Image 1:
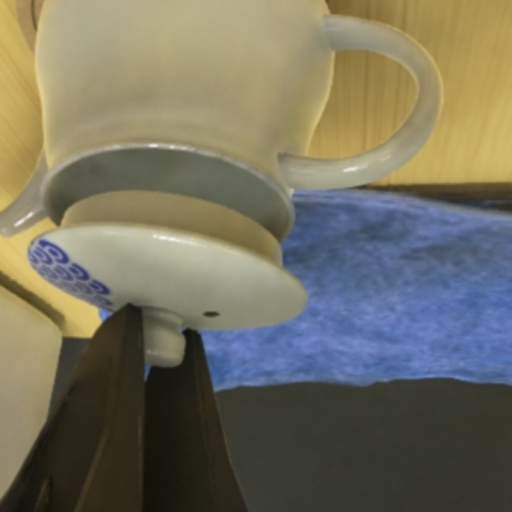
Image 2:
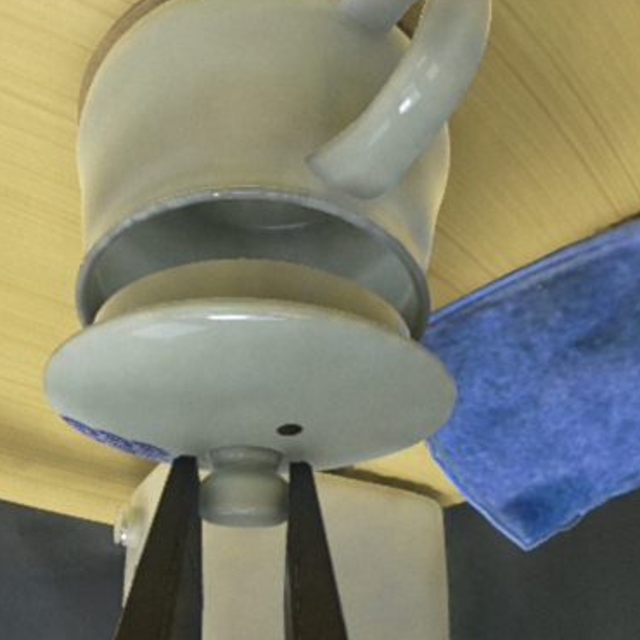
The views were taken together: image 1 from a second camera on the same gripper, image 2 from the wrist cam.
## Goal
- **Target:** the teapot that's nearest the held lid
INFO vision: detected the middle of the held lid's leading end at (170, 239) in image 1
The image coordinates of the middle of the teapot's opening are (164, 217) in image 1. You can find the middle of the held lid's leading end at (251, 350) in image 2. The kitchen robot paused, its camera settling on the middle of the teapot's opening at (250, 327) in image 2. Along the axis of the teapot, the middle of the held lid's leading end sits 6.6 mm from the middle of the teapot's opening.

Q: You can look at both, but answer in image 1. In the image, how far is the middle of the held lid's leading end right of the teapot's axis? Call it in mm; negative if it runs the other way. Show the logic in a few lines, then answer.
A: Leading end at (170, 239), teapot at (164, 217)
Gap along the axis ≈ 6.6 mm
Pushed straight in, it lands at (173, 214)
Its miss has a component of 8.1 px right
Scale that way ≈ 4.1 px/mm
Offset = 8.1 / 4.1 = 2.0 mm
So: 2.0
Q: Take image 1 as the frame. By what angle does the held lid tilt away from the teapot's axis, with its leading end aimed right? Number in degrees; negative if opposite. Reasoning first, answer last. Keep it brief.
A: Leading end at (170, 239)
20 mm back along its center line: (156, 323)
If it were straight, that would be at (162, 321)
The difference has a component of 5.3 px left
At about 4.57 px/mm, that's 5.3 / 4.57 = 1.2 mm
Its back end leans asin(1.2 / 20) = 3° that way, so its leading end points right
So: 3
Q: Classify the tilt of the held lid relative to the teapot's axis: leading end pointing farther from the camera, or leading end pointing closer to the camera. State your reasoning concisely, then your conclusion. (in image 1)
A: Leading end at (170, 239)
20 mm back along its center line: (156, 323)
If it were straight, that would be at (162, 321)
The difference has a component of 2.2 px farther from the camera
At about 1.45 px/mm, that's 2.2 / 1.45 = 1.5 mm
Its back end leans asin(1.5 / 20) = 4° that way, so its leading end points closer to the camera
So: Closer
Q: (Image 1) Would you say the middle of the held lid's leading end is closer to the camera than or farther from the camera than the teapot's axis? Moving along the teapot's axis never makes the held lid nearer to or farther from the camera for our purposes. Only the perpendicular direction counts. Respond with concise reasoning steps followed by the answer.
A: Image 1: leading end at (170, 239), teapot at (164, 217)
Image 2: leading end at (251, 350), teapot at (250, 327)
Let g be the gap along the axis, d the offset away from image 1's camera, and s the offset to the right in image 1
s ≈ 2.0 mm
In image 1 it looks 4.9 mm out along the axis: 0.88 g + 0.47 d = 4.9
In image 2 it looks 0.2 mm across the axis (right is positive): 0.63 d + 0.77 s = 0.2
Solving: g = 6.7 mm, d = -2.1 mm
So: Closer
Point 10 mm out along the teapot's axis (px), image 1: (160, 254)
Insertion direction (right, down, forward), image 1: [0.12, -0.83, 0.54]
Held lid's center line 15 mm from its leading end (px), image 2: (247, 437)
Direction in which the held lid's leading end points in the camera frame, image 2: [0.01, -0.95, 0.30]
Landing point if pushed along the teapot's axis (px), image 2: (252, 318)
